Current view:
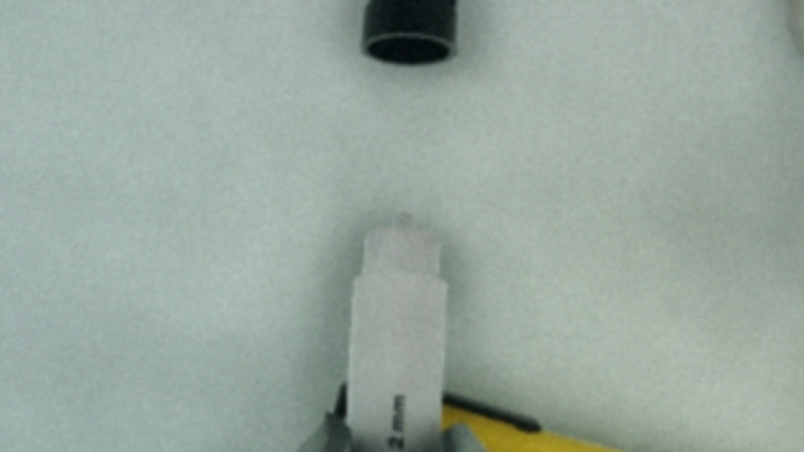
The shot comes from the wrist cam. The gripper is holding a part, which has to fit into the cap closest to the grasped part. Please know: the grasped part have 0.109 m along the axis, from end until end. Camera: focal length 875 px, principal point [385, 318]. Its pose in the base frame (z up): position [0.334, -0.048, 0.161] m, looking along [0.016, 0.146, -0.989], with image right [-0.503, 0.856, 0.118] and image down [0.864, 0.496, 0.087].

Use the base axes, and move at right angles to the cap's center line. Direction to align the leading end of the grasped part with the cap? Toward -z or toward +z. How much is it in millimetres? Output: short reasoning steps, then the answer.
Move to the right ≈ -0.5 mm, along [-0.47, 0.87, 0.14]
Move further from the camera ≈ -4.6 mm, along [0.03, 0.17, -0.98]
z: -0.5 × 0.14 + -4.6 × -0.98 = 4.4 mm
=> +z, 4.4 mm

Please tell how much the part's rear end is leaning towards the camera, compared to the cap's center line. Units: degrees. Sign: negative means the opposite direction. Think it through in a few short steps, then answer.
If it were straight, the part would be seen about 82° from end-on
It's seen about 68° from end-on
Its rear end leans 82 - 68 = 14° nearer to the camera, so its leading end points further from the camera
=> 14

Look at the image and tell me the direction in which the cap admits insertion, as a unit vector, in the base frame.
[-0.88, -0.46, -0.11]

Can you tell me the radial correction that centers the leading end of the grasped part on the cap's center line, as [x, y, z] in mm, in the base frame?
[0.1, -1.2, 4.5]

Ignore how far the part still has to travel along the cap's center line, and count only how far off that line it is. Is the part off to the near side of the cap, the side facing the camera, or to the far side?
far

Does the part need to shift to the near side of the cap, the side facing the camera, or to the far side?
near

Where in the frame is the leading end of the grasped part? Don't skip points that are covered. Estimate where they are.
[405, 212]

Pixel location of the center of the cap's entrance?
[408, 50]

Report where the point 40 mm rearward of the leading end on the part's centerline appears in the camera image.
[394, 443]

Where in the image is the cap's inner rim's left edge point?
[367, 49]

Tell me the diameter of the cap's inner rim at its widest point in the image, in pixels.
83 px

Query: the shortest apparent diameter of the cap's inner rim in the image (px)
28 px

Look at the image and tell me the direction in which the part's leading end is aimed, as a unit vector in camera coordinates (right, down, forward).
[0.05, -0.97, 0.25]

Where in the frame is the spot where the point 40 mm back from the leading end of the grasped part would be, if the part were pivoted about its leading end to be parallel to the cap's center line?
[396, 443]

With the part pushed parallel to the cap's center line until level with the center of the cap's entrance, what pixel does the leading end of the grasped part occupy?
[411, 59]

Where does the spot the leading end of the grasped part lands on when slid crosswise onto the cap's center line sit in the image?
[402, 208]
